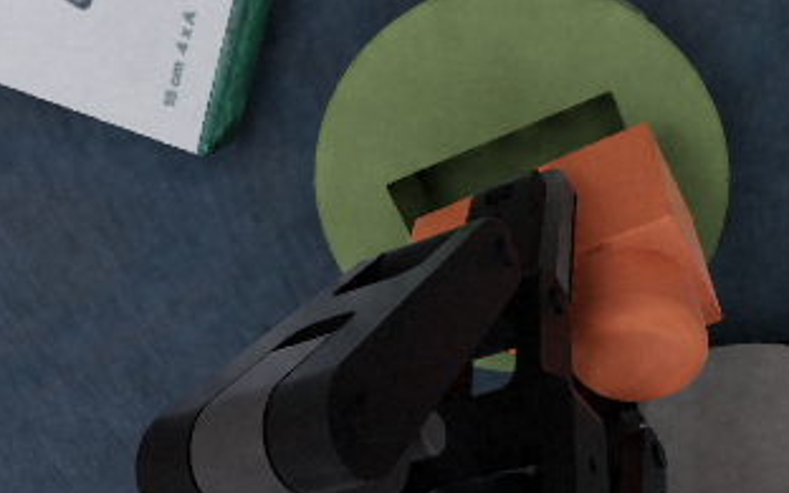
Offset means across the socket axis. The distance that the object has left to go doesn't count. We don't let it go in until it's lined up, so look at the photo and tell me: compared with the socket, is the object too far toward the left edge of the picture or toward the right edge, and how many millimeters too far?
Toward the right edge, 9 mm
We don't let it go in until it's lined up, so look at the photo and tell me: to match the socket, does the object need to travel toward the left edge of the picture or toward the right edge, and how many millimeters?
Toward the left edge, 9 mm
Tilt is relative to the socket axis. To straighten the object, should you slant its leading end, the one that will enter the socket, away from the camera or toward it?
away
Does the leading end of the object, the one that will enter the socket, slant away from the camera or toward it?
toward
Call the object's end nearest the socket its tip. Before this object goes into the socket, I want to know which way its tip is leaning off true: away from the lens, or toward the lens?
Toward the lens
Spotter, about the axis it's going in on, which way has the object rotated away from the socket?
Counterclockwise
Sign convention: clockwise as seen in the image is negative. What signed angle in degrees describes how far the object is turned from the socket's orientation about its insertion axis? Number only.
3
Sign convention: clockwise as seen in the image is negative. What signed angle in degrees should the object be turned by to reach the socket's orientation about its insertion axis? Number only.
-3
